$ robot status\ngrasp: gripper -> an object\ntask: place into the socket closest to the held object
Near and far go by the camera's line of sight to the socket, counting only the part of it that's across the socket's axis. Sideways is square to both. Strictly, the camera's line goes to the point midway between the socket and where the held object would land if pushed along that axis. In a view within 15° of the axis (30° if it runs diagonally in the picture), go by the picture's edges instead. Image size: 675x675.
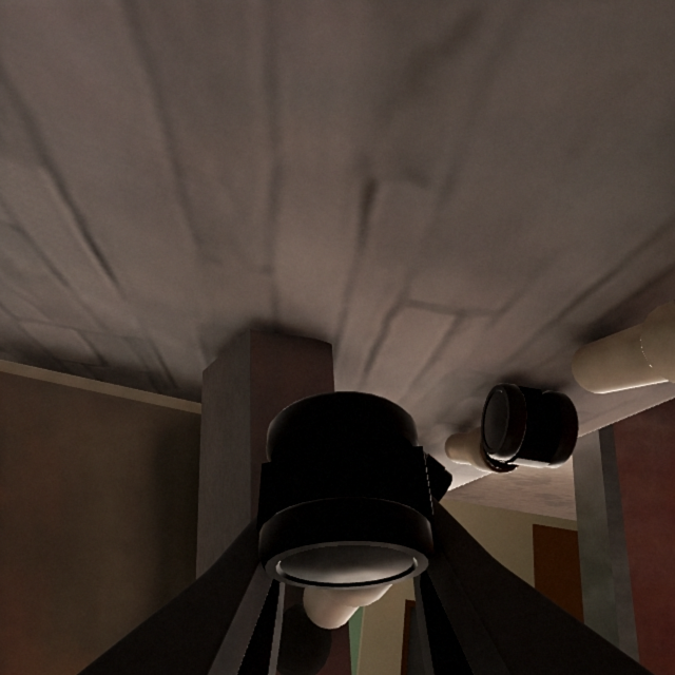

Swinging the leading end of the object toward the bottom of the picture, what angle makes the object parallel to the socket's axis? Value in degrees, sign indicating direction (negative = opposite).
-12
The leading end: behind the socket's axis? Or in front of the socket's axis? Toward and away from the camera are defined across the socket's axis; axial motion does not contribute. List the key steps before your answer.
Leading end at (328, 599), socket at (302, 641)
Gap along the axis ≈ 4.0 mm
Pushed straight in, it lands at (322, 598)
Its miss has a component of 9.8 px away from the viewer
Scale that way ≈ 2.92 px/mm
Offset = 9.8 / 2.92 = 3.4 mm
=> Behind
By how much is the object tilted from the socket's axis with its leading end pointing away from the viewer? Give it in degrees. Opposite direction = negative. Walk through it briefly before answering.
Leading end at (328, 599)
50 mm back along its center line: (363, 544)
If it were straight, that would be at (441, 621)
The difference has a component of 75.2 px toward the viewer
At about 3.69 px/mm, that's 75.2 / 3.69 = 20.4 mm
Its tail end leans asin(20.4 / 50) = 24° that way, so its leading end points away from the viewer
=> 24
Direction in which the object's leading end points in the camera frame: [-0.17, 0.64, 0.75]
